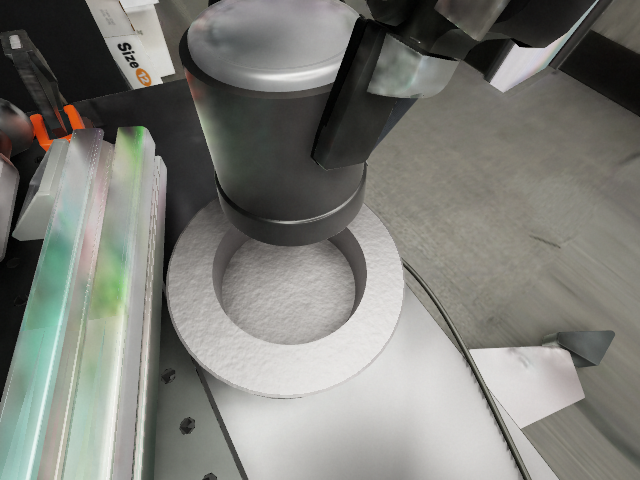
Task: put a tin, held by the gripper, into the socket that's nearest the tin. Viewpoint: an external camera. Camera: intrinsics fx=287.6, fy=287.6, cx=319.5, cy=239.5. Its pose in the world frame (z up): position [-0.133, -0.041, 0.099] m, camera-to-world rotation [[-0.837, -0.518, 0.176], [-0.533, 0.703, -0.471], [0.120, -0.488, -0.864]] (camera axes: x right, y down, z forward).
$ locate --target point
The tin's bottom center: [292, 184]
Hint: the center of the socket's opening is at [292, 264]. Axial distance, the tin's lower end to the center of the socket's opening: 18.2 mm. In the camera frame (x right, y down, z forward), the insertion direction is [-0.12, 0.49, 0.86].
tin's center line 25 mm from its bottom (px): [289, 146]
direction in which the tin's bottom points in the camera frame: [-0.02, 0.51, 0.86]
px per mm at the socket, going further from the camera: 1.8
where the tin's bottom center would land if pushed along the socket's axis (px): [291, 205]
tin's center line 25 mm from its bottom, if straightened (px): [295, 147]
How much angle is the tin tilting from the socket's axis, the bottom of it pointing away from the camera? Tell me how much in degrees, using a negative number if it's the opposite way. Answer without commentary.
-1.3
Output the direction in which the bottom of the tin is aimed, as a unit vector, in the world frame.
[-0.10, -0.03, -0.99]
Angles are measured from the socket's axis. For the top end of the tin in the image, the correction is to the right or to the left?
right
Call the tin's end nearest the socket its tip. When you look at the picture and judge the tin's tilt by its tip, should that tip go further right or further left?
The tip should go further left.
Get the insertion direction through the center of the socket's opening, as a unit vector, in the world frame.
[0.00, 0.00, -1.00]
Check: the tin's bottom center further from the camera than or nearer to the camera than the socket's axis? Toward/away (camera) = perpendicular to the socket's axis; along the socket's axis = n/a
further
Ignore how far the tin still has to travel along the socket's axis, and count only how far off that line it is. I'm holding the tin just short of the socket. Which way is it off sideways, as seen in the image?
Left.
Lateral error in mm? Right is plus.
-2.5 mm
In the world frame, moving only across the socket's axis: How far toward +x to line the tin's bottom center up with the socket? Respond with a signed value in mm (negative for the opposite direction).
-21.8
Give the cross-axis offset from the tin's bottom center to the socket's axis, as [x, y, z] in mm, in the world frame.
[-21.8, 30.5, 0.0]
